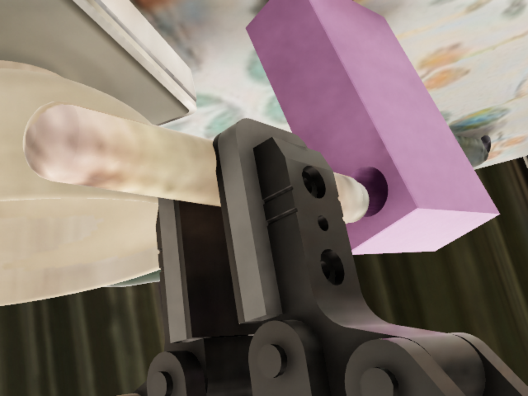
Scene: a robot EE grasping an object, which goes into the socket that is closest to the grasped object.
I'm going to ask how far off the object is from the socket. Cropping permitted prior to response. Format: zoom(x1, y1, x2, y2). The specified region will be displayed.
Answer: zoom(280, 120, 420, 260)
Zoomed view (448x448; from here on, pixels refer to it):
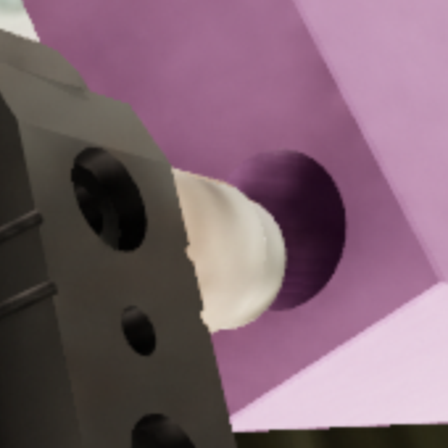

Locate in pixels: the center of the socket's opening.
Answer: [275, 229]

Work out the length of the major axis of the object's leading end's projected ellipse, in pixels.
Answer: 132 px

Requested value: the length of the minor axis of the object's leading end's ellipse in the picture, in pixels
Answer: 109 px

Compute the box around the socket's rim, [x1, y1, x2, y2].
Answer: [209, 149, 345, 310]

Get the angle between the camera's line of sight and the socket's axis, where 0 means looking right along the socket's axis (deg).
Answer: 34 deg

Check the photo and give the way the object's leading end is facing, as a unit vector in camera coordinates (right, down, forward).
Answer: [0.69, 0.12, 0.72]

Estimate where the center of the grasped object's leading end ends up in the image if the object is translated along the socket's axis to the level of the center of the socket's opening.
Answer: [251, 265]

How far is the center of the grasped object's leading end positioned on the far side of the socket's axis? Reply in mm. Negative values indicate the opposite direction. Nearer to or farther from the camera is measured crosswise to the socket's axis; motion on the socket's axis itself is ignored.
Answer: 2

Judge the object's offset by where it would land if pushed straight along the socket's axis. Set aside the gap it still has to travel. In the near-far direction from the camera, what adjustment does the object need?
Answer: Move it nearer the camera.

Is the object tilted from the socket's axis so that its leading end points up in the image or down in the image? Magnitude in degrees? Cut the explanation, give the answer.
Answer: down, 4 deg

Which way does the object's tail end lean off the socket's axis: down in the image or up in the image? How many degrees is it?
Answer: up, 4 deg

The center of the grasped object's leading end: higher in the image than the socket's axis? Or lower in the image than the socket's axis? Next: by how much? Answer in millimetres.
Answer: lower, 3 mm

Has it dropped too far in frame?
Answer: Yes
